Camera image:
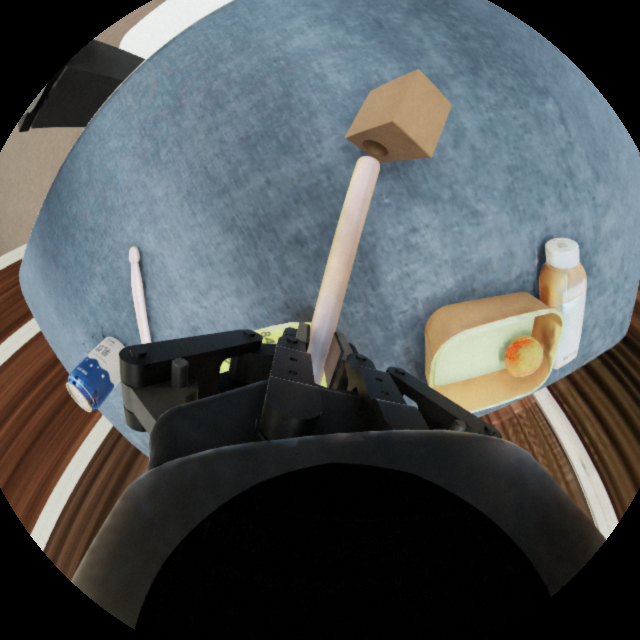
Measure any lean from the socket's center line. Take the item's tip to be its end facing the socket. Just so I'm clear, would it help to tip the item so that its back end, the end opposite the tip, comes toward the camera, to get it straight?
No

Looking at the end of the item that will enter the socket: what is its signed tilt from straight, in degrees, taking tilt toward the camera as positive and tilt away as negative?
-6°

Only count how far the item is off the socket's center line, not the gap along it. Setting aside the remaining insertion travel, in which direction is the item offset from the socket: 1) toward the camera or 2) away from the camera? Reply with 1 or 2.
2

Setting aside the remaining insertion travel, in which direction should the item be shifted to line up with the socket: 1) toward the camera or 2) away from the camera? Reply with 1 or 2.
1

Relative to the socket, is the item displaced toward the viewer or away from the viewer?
Away from the viewer

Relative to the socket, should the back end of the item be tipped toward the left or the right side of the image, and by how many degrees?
Toward the left side, 8 degrees

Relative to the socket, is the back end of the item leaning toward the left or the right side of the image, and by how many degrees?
Toward the right side, 8 degrees

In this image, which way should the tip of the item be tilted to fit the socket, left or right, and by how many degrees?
Right, 8 degrees
